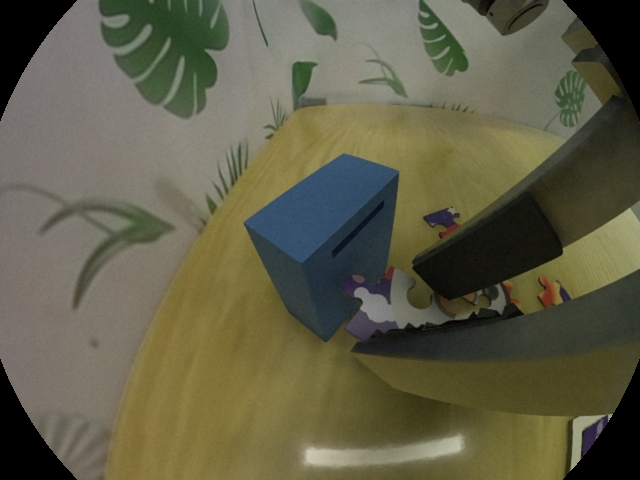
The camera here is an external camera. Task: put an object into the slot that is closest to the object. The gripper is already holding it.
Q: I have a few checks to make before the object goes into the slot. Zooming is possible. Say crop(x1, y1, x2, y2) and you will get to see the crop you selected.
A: crop(260, 210, 490, 440)
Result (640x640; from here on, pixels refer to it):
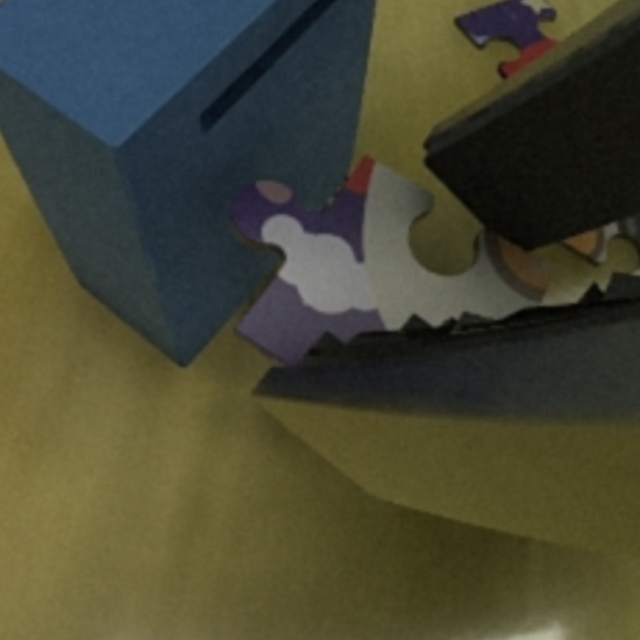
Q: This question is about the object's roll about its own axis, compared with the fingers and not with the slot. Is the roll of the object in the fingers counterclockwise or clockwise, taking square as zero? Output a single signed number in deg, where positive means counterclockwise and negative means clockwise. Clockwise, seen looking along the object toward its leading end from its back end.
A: -0.1
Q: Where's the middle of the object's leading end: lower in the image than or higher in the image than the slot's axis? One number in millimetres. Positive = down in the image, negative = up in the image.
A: +19
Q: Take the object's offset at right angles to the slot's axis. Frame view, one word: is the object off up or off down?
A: down
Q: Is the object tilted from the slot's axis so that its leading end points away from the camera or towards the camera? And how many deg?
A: 4.8 deg towards
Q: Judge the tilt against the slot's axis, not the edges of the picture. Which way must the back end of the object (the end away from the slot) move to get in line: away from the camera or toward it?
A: Toward it
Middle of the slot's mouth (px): (281, 45)
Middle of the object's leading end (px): (236, 196)
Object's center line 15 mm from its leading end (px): (335, 258)
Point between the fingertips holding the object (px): (418, 299)
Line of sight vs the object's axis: 74.1 deg
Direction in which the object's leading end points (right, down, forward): [-0.77, -0.45, 0.44]
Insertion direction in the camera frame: [-0.74, -0.43, 0.52]
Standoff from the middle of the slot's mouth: 3 mm
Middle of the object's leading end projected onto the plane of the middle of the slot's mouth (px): (217, 184)
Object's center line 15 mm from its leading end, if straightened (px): (333, 258)
